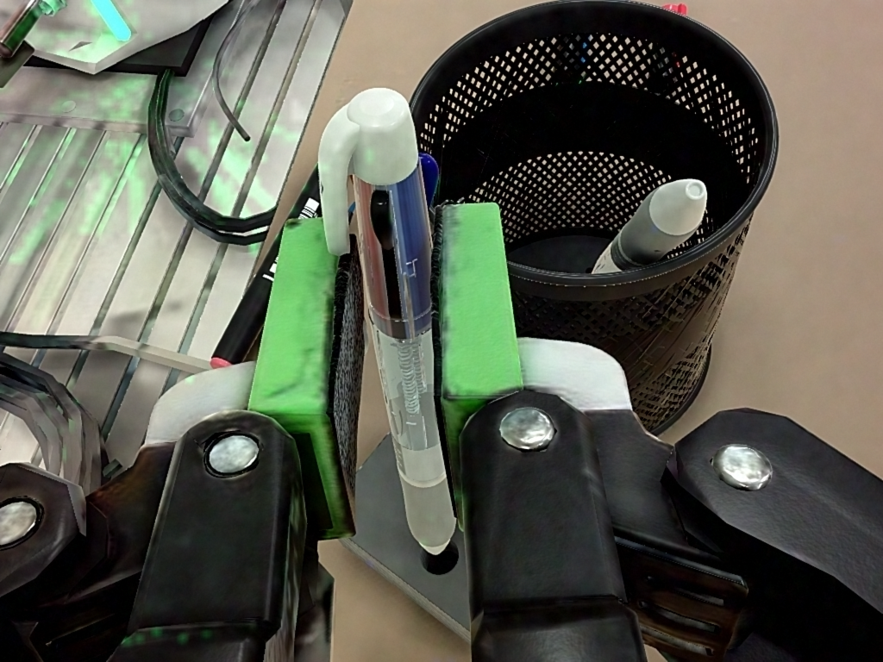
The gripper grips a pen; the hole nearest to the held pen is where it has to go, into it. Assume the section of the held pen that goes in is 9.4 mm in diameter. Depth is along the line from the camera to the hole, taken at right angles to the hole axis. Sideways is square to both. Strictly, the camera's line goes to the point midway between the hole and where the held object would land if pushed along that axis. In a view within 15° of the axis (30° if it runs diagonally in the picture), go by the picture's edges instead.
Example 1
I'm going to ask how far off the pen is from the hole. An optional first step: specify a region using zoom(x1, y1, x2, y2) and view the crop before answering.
zoom(370, 490, 490, 610)
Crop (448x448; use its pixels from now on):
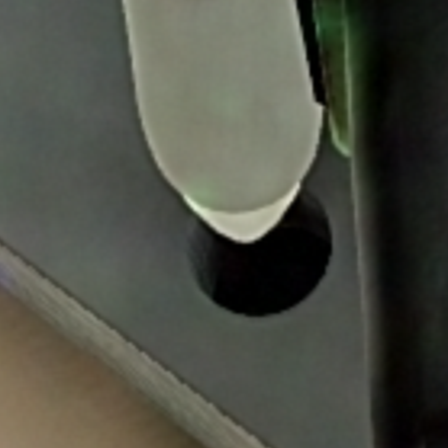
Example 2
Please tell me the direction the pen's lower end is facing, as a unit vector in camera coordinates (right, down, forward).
[0.04, 0.54, 0.84]
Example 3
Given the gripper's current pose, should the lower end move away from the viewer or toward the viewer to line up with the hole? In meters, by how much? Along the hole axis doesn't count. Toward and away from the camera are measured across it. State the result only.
Away, 0.0001 m
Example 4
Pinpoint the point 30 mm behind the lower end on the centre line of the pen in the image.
(223, 48)
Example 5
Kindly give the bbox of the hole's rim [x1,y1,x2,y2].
[185, 170, 331, 315]
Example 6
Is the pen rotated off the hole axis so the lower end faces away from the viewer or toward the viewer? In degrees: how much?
Toward, 1°
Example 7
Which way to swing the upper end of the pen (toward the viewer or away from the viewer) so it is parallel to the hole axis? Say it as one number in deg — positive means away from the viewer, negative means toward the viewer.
-1
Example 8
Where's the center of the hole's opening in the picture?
(258, 242)
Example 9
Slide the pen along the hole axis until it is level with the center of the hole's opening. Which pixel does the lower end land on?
(257, 244)
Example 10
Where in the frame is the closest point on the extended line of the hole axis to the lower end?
(246, 216)
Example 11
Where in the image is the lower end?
(245, 218)
